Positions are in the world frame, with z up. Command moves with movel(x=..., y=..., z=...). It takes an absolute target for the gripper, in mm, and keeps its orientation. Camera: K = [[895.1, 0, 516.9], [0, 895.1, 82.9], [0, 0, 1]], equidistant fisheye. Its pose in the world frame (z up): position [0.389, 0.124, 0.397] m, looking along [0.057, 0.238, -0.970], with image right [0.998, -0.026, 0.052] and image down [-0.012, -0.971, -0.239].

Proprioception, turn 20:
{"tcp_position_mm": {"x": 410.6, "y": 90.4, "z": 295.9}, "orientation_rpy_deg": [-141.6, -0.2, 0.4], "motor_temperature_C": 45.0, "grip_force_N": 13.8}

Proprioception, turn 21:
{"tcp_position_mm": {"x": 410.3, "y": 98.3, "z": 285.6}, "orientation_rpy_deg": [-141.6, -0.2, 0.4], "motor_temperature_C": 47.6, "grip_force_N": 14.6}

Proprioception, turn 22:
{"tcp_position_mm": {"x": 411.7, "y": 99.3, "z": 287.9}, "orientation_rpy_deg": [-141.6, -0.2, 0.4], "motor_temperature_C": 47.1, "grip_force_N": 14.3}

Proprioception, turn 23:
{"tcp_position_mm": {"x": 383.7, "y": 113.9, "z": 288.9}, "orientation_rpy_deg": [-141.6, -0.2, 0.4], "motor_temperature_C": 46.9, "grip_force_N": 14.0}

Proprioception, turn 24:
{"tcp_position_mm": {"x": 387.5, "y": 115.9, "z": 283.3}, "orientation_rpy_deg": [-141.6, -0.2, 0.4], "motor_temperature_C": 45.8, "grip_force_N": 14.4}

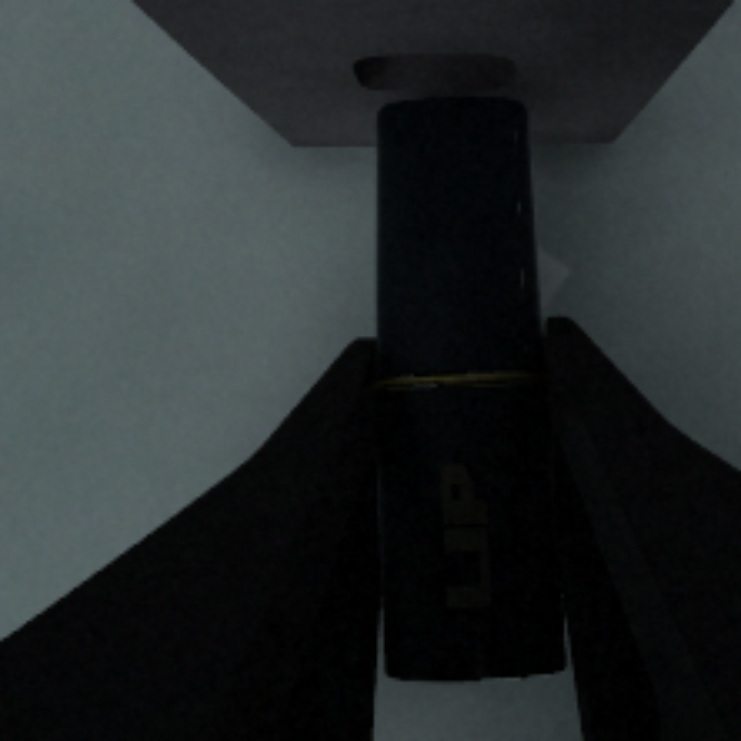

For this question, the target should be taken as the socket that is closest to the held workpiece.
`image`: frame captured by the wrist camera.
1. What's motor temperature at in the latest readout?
45.8 C
